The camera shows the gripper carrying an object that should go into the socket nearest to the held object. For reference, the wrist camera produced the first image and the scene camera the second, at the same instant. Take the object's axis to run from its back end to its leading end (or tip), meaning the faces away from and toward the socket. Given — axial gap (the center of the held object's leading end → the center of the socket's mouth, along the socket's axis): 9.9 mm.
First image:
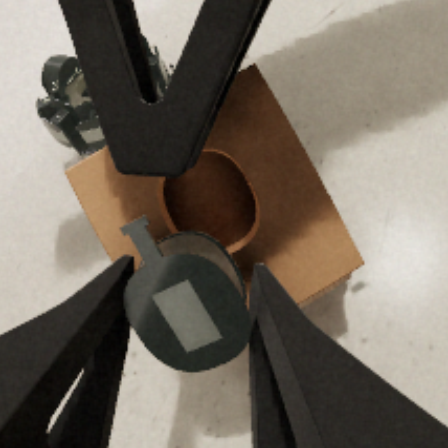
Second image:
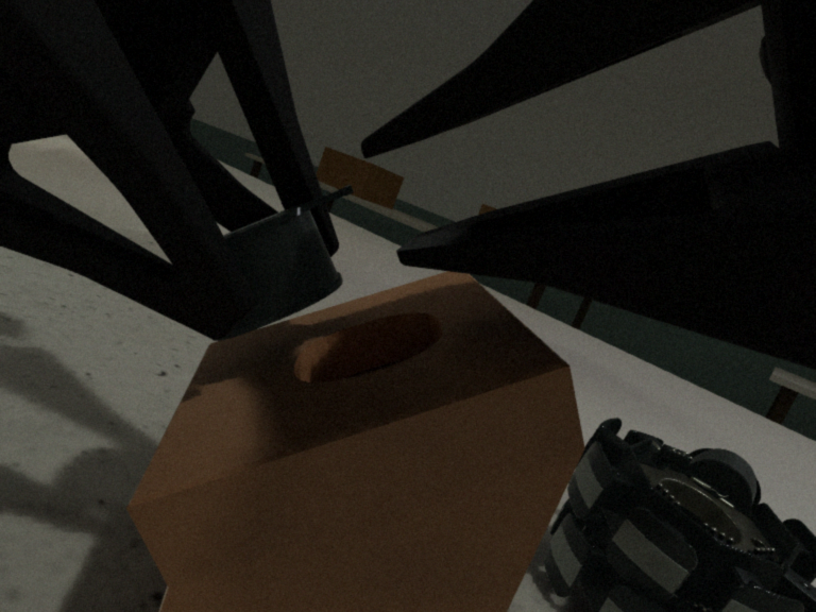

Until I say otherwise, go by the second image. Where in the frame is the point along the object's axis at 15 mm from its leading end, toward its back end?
[251, 250]
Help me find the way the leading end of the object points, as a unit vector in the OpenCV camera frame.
[0.36, 0.89, 0.27]
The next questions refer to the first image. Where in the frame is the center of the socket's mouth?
[208, 204]
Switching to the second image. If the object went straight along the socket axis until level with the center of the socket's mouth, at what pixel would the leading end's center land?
[292, 344]
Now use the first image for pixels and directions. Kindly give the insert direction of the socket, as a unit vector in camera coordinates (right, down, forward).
[0.02, 0.07, 1.00]
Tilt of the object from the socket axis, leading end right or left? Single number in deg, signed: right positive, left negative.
0
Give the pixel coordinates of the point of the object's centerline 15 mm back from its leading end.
[189, 308]
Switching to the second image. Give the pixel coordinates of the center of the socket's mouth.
[367, 344]
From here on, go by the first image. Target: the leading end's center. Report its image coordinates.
[193, 285]
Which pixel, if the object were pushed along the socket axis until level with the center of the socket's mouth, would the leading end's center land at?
[195, 276]
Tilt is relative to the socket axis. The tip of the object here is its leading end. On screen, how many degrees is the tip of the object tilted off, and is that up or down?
7°, up
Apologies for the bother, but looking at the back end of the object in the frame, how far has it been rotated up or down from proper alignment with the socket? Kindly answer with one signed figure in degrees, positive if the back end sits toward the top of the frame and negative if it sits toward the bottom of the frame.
-7°
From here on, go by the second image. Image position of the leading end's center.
[279, 307]
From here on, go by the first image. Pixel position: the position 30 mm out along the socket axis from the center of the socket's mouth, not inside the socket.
[205, 215]
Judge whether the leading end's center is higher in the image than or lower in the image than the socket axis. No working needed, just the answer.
lower
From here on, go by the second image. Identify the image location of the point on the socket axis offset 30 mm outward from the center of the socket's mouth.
[326, 214]
